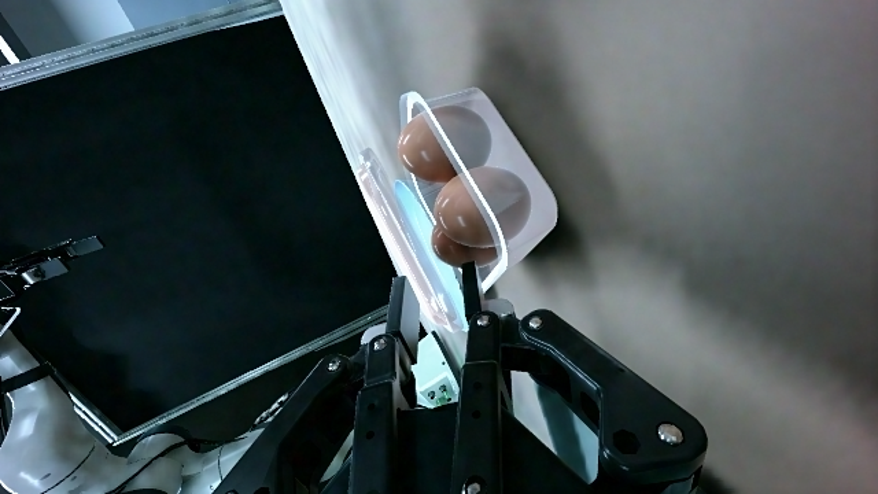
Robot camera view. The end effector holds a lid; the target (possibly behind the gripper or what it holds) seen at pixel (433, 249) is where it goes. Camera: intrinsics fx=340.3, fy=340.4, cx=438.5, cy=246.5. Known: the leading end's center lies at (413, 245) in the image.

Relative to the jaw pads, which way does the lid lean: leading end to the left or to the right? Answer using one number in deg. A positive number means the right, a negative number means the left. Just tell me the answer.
68
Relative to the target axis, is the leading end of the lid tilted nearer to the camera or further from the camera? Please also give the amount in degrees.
3 deg nearer
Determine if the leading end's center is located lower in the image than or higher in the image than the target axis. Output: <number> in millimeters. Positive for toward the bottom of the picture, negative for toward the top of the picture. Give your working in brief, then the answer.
Leading end at (413, 245), target at (433, 249)
Gap along the axis ≈ 9.9 mm
Pushed straight on, it lands at (428, 238)
Its miss has a component of 12.8 px toward the top of the picture
Scale that way ≈ 1.67 px/mm
Offset = 12.8 / 1.67 = 7.7 mm
Answer: -7.7
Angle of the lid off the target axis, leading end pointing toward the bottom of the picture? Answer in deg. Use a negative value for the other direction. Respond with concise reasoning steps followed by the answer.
Leading end at (413, 245)
10 mm back along its center line: (398, 252)
If it were straight, that would be at (397, 252)
The difference has a component of 0.7 px toward the bottom of the picture
At about 1.7 px/mm, that's 0.7 / 1.7 = 0.4 mm
Its rear end leans asin(0.4 / 10) = 2° that way, so its leading end points toward the top of the picture
Answer: -2
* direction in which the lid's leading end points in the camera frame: [0.88, -0.46, 0.15]
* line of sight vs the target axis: 79 deg
